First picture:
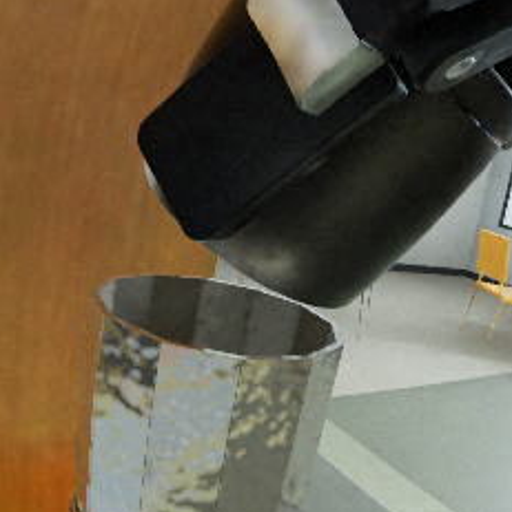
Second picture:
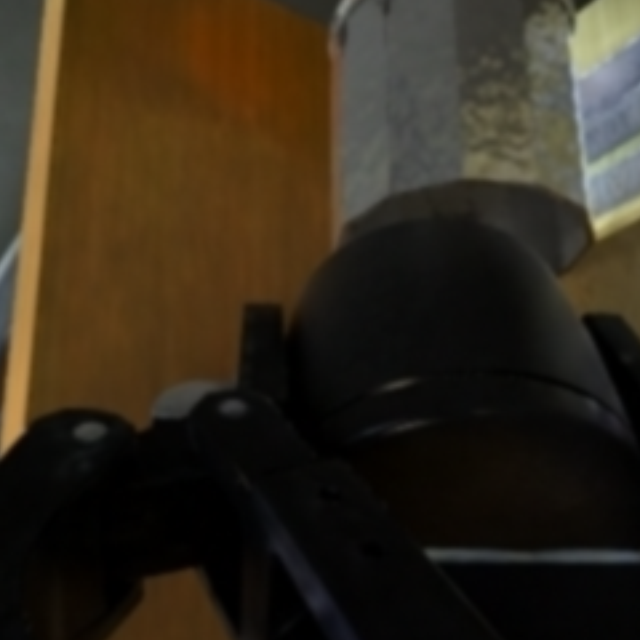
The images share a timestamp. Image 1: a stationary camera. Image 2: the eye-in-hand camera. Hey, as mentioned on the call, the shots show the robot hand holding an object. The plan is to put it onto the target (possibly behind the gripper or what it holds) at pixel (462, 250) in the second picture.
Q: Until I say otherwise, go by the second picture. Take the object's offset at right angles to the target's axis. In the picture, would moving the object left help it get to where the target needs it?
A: No
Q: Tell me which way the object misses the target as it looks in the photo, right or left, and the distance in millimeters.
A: Left, 8 millimeters
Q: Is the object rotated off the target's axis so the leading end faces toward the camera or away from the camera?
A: away
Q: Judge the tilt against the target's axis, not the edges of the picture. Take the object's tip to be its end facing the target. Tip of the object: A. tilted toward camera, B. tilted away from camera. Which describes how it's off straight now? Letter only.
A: B
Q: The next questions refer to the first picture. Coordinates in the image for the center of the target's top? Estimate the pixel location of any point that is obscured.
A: (219, 308)
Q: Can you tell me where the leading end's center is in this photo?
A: (251, 225)
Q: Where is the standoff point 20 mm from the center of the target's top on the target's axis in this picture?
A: (238, 208)
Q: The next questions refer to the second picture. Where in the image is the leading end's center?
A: (424, 329)
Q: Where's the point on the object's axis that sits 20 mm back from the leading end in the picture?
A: (437, 405)
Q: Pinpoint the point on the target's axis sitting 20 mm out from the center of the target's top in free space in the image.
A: (469, 345)
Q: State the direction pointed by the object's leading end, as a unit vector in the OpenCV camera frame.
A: [-0.03, -0.71, 0.70]
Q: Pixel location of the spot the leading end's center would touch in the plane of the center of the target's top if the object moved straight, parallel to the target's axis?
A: (419, 251)
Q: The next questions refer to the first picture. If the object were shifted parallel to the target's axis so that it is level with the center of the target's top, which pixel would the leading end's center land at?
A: (236, 301)
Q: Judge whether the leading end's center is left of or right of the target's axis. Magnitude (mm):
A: right, 3 mm
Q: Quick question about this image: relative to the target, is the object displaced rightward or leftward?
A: It's displaced rightward.
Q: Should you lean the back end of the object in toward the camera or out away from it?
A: away
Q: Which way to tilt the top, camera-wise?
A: Away from the camera.
